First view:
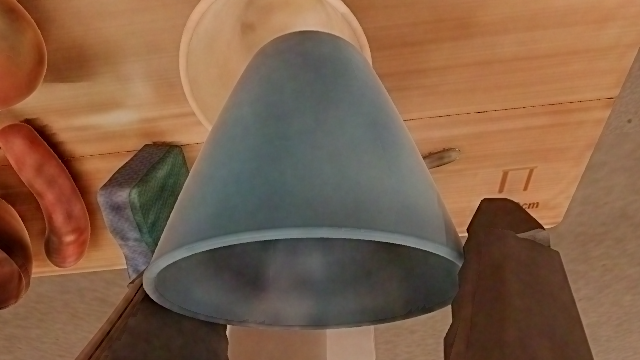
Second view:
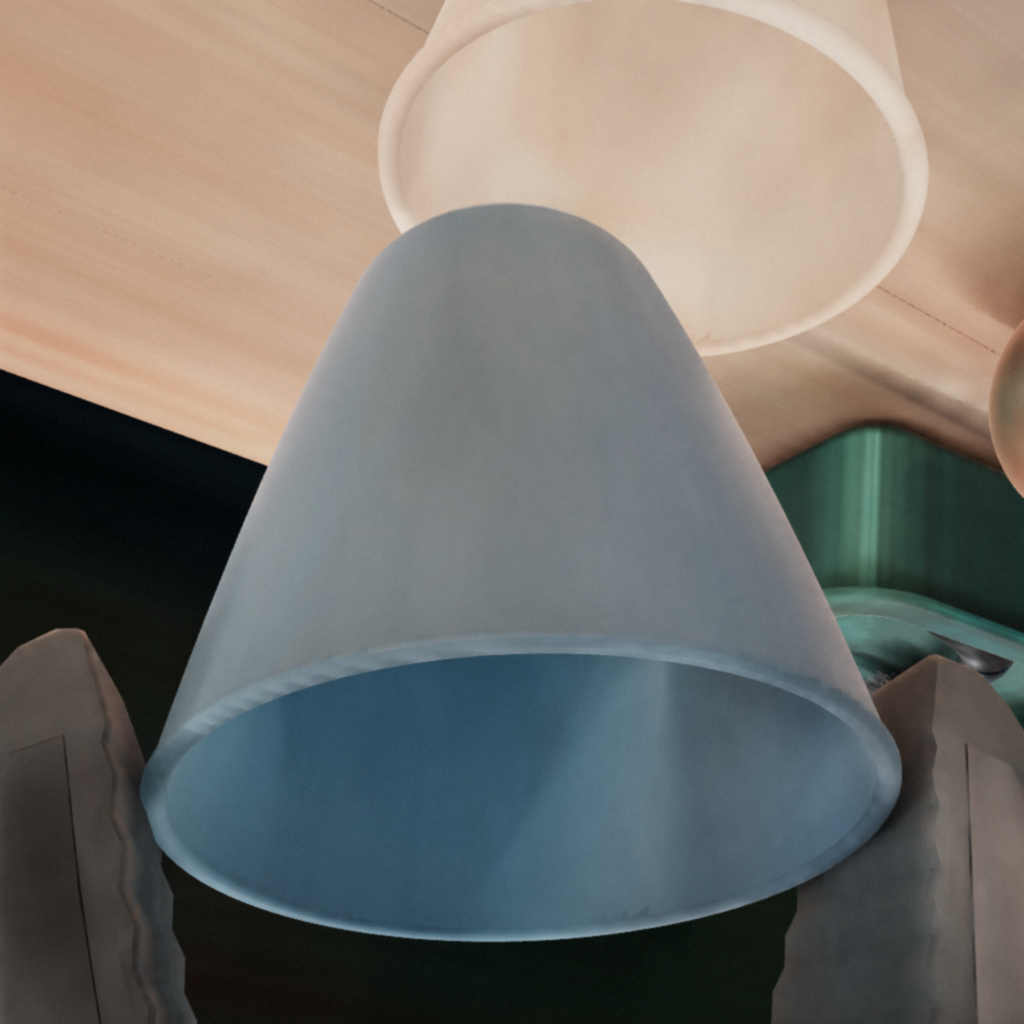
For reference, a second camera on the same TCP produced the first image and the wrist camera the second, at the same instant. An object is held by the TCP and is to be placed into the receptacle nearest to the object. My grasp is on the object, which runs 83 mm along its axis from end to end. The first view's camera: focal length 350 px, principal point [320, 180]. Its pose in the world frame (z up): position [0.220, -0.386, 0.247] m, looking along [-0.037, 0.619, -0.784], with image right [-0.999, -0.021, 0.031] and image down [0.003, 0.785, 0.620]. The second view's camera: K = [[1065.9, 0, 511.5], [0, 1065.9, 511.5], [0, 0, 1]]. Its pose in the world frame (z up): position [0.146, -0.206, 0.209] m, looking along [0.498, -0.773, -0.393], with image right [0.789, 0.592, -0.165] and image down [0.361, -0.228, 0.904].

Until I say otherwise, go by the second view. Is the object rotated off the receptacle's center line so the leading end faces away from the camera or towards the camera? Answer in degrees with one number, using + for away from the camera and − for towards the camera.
+15
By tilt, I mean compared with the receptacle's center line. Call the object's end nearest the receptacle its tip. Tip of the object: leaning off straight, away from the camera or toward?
Away
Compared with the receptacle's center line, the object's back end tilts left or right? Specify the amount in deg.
Right, 10 degrees
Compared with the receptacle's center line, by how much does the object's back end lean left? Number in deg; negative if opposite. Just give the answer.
-10
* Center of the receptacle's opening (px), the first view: [277, 83]
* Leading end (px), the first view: [309, 83]
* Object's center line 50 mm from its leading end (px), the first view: [310, 192]
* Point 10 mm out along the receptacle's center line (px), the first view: [276, 92]
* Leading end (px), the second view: [504, 325]
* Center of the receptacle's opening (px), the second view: [638, 213]
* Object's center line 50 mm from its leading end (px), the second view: [513, 588]
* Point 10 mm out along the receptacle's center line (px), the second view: [631, 262]
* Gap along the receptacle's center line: 25.6 mm
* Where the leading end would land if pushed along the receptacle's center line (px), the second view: [530, 198]
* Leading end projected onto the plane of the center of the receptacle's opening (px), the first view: [309, 60]
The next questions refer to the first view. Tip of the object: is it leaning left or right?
Left.
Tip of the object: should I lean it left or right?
Right.
